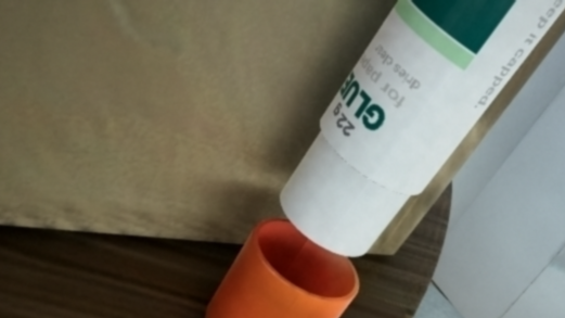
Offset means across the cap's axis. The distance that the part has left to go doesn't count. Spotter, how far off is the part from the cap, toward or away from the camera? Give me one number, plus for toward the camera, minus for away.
-8.2 mm
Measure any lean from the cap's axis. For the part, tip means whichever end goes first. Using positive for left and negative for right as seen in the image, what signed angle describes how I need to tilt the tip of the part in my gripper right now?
-2°
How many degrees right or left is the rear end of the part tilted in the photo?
2° right.
